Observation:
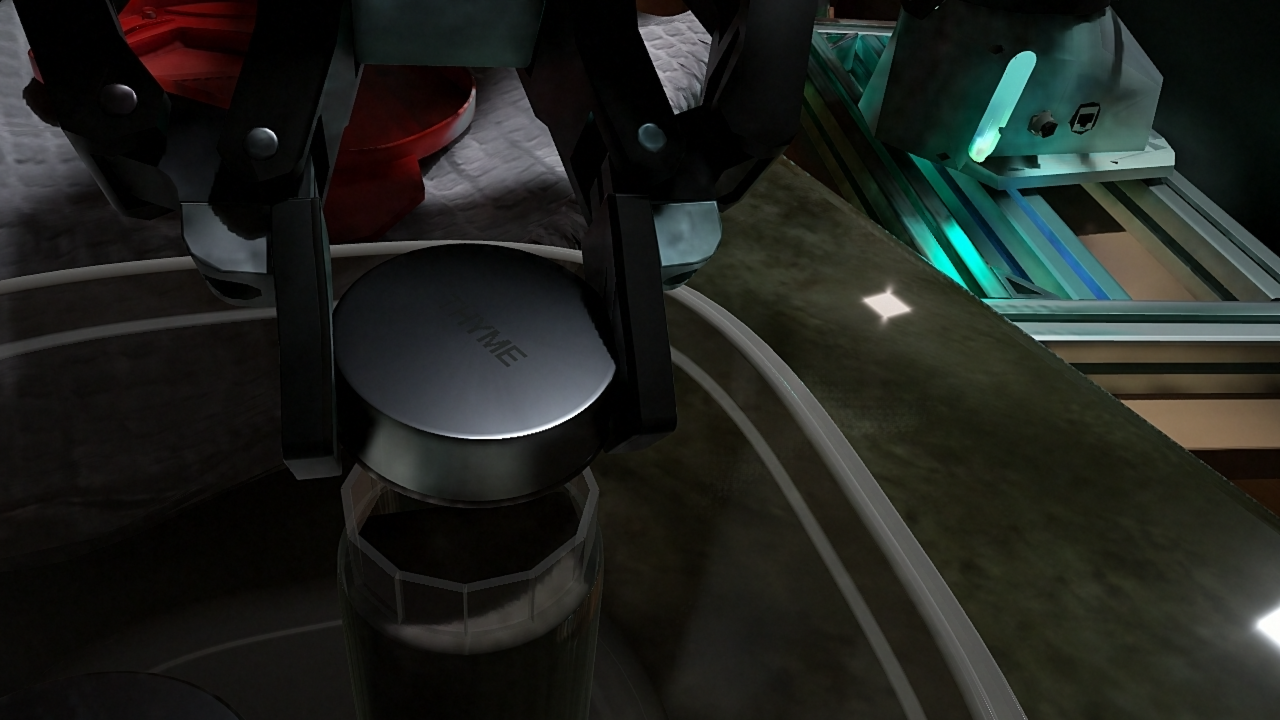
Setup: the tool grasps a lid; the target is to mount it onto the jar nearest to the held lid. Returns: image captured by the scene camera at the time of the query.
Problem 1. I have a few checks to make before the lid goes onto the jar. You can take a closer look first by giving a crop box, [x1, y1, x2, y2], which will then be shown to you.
[200, 140, 750, 690]
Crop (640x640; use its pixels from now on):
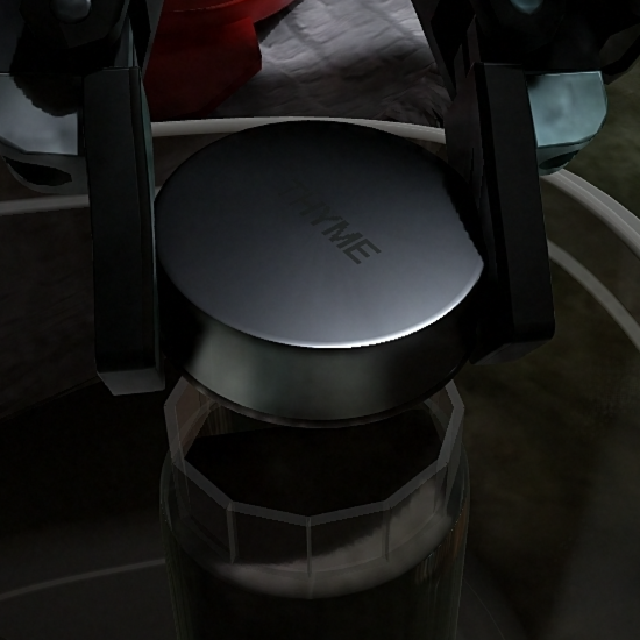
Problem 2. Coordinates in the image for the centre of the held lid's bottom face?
[320, 297]
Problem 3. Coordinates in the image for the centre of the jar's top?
[316, 406]
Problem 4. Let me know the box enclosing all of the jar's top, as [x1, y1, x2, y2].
[166, 309, 463, 524]
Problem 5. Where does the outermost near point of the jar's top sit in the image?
[318, 525]
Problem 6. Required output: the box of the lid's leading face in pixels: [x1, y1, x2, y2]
[150, 189, 481, 430]
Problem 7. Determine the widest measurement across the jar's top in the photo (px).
298 px
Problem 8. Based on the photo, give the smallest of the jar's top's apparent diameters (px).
212 px
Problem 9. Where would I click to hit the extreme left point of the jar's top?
[163, 412]
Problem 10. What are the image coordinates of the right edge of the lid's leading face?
[481, 299]
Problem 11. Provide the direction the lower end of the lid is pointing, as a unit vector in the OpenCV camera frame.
[-0.16, 0.71, 0.69]
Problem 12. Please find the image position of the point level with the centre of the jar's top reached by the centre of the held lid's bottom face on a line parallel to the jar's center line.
[320, 321]
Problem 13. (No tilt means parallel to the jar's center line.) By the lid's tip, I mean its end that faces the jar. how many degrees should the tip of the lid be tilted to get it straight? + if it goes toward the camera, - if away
+7°
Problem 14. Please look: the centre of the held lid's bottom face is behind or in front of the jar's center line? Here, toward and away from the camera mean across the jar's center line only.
Behind
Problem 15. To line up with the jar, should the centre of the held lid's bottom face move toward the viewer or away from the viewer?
Toward
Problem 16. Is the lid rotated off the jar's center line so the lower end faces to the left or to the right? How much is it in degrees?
Left, 3°
